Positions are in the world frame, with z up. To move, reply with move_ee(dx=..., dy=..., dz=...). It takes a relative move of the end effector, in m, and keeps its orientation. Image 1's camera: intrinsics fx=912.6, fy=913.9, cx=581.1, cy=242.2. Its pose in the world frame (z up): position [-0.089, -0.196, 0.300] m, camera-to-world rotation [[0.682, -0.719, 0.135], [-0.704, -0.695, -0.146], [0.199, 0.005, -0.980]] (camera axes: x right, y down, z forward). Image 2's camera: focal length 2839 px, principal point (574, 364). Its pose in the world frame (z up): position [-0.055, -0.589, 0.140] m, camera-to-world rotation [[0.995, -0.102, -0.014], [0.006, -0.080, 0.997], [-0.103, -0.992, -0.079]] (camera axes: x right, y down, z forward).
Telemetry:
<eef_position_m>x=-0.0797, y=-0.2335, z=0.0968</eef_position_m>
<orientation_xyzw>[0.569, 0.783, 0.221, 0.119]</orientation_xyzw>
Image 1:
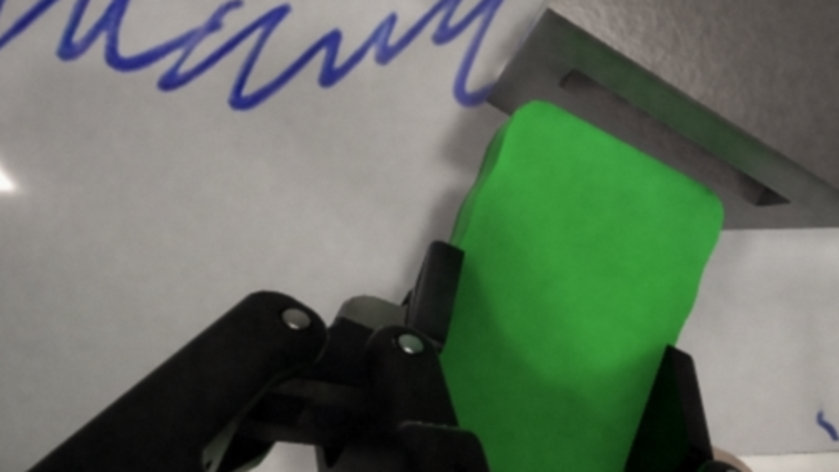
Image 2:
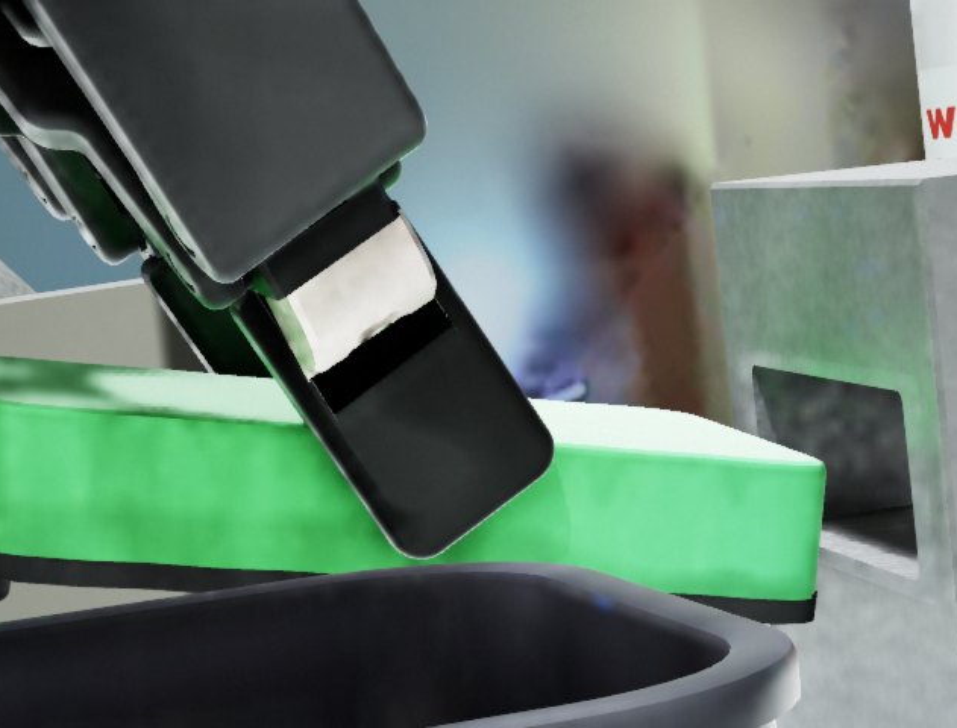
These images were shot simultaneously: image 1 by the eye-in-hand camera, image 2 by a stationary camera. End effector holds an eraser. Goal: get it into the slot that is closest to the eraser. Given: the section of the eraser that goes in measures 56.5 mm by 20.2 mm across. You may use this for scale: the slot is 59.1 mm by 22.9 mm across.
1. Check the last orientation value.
[0.569, 0.783, 0.221, 0.119]
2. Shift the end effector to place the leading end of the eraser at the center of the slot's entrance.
move_ee(dx=0.0096, dy=-0.0066, dz=0.0061)
